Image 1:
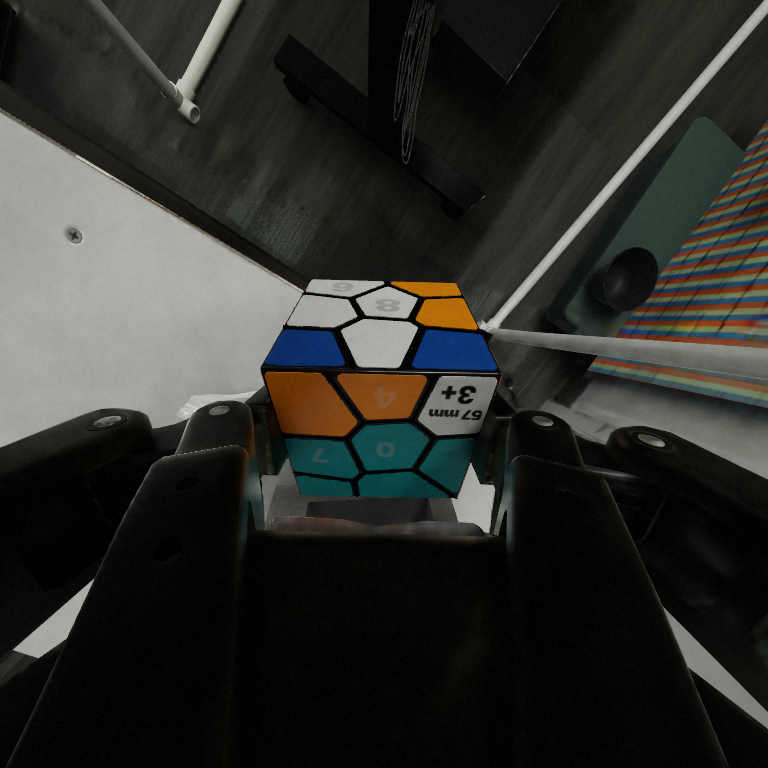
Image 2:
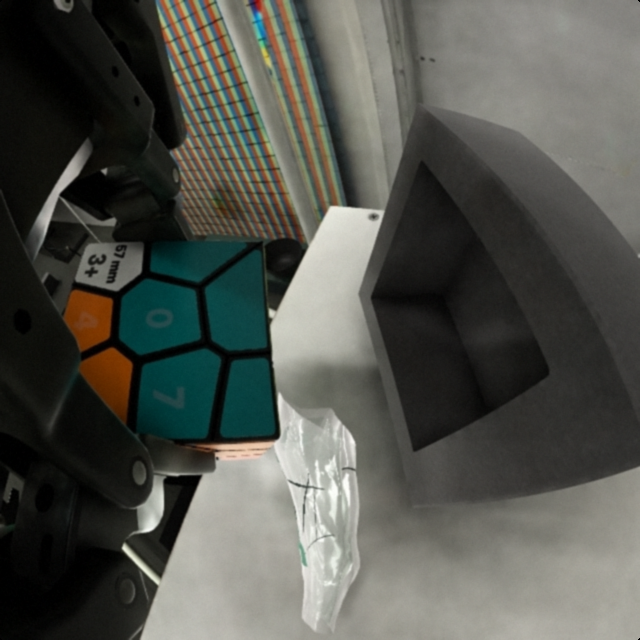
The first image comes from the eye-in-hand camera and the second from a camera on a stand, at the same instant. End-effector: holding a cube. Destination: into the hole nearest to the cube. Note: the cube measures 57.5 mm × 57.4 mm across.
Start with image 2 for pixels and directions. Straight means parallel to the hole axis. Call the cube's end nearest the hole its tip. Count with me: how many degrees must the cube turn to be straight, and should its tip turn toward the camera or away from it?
7 degrees, toward the camera.

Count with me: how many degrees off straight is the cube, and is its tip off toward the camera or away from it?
7 degrees, away from the camera.

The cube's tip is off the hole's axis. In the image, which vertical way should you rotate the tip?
Up

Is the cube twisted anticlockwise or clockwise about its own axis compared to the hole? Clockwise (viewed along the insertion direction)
Clockwise

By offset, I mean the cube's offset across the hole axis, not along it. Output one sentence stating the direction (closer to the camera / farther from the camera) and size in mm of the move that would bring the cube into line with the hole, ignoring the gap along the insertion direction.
Move it 28.1 mm closer to the camera.

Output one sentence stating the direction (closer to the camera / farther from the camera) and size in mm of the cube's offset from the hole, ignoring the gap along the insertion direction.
The cube is 28.1 mm farther from the camera.
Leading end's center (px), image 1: [380, 436]
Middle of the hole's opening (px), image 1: [371, 561]
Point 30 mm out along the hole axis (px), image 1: [371, 520]
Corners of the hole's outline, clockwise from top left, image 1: [308, 502], [427, 496], [464, 650], [279, 667]
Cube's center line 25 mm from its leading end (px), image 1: [381, 393]
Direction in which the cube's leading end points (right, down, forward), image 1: [-0.02, 0.77, 0.64]
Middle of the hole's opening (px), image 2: [424, 319]
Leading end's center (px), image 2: [260, 364]
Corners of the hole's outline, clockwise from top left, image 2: [421, 158], [551, 373], [413, 452], [370, 297]
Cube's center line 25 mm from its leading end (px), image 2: [185, 366]
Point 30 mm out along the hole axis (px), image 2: [317, 328]
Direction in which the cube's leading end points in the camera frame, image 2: [0.96, 0.00, 0.30]
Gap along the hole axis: 45.3 mm
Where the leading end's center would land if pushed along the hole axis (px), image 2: [389, 352]
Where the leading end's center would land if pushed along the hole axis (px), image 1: [379, 502]

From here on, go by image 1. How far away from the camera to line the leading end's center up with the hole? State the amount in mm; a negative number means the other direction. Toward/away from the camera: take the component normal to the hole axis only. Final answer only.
-29.4

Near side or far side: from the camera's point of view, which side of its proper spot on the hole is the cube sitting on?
Far side
